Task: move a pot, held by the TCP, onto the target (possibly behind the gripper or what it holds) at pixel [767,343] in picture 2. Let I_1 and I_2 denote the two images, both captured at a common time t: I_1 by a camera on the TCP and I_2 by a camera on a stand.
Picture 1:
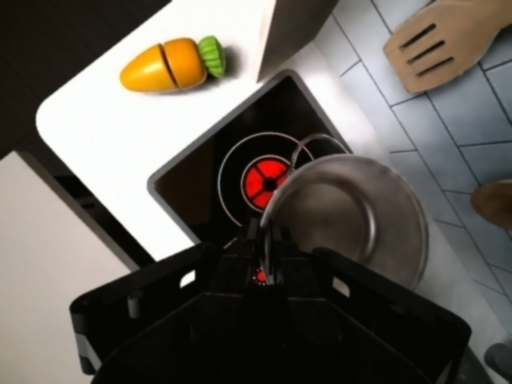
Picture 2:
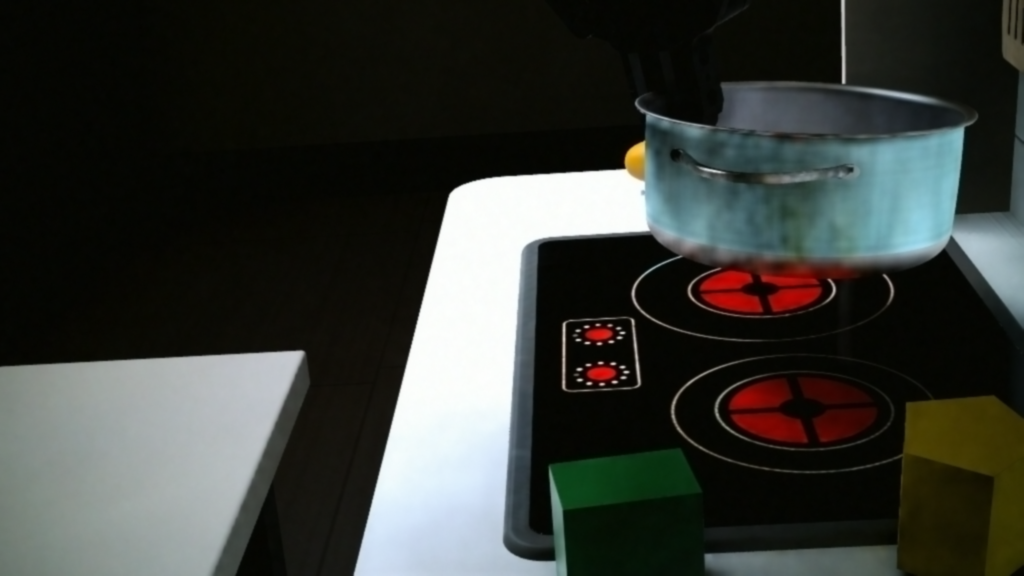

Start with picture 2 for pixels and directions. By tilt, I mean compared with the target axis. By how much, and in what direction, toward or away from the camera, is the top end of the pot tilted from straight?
6° away from the camera
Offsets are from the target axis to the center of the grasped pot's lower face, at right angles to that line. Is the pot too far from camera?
Yes
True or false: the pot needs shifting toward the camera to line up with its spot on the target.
True
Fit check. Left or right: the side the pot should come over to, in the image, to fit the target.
Left
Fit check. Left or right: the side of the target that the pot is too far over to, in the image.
Right
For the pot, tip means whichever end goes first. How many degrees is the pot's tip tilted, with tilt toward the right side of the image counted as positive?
-4°
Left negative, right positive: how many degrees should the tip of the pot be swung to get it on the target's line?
4°
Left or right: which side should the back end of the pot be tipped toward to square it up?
Left
